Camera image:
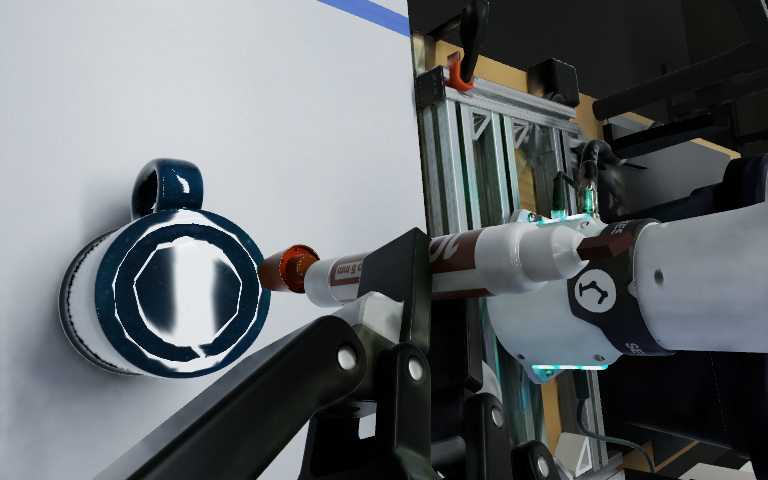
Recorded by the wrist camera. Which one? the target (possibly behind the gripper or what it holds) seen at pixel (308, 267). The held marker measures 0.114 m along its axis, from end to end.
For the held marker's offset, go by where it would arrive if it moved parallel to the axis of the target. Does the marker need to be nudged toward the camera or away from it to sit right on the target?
Toward it
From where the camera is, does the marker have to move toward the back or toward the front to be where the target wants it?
front
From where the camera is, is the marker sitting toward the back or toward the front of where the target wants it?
back
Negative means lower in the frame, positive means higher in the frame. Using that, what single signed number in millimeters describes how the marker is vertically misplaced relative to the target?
-7 mm
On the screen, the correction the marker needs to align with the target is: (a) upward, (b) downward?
(a) upward
